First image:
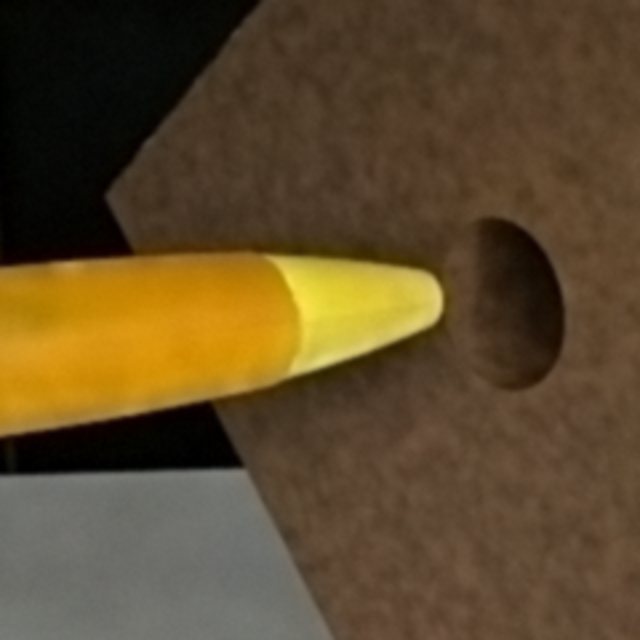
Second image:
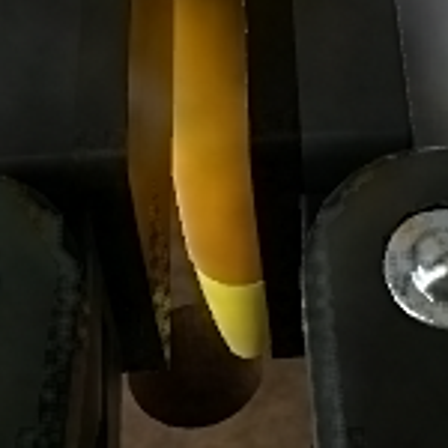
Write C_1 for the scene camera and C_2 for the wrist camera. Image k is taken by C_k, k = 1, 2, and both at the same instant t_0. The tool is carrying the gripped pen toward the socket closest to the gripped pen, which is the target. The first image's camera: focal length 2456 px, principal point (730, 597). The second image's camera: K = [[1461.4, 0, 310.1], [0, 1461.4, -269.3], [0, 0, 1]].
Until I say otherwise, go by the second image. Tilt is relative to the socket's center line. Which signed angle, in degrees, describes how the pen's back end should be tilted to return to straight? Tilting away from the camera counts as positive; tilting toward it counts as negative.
+4.2°
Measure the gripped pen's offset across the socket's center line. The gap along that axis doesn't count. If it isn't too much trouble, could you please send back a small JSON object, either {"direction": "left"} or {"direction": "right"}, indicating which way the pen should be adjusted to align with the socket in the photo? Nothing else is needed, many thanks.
{"direction": "left"}
